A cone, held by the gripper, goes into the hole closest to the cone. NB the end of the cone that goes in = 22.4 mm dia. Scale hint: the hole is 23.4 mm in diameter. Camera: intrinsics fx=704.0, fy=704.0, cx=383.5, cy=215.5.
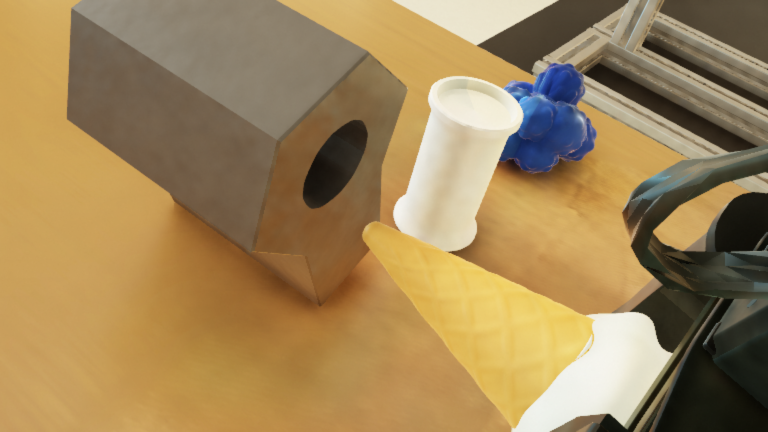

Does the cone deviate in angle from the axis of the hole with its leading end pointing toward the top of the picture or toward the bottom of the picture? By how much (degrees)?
5 degrees up
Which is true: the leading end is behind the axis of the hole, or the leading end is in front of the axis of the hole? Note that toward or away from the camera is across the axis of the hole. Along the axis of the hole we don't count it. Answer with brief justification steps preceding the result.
Leading end at x=365, y=227, hole at x=336, y=165
Gap along the axis ≈ 11.5 mm
Pushed straight in, it lands at x=328, y=202
Its miss has a component of 13.3 px away from the viewer
Scale that way ≈ 1.71 px/mm
Offset = 13.3 / 1.71 = 7.8 mm
Final answer: behind
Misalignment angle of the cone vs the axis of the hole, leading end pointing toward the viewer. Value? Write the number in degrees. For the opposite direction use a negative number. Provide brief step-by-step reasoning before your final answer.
If it were straight, the cone would be seen about 71° from end-on
It's seen about 78° from end-on
Its tail end leans 78 - 71 = 7° away from the viewer, so its leading end points toward the viewer
Final answer: 7
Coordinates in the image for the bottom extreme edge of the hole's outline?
x=308, y=207
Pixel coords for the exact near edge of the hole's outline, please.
x=318, y=151
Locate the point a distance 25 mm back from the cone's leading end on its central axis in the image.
x=450, y=293
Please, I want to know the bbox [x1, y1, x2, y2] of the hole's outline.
[303, 119, 367, 208]
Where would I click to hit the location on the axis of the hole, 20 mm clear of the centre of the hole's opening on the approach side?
x=406, y=209
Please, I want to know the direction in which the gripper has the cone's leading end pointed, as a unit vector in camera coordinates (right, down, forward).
[-0.78, -0.60, 0.20]
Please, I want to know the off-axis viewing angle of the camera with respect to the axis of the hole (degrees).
66
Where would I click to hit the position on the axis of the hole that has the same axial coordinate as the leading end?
x=376, y=190
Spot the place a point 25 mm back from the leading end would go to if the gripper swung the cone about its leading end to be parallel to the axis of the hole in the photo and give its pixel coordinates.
x=454, y=285
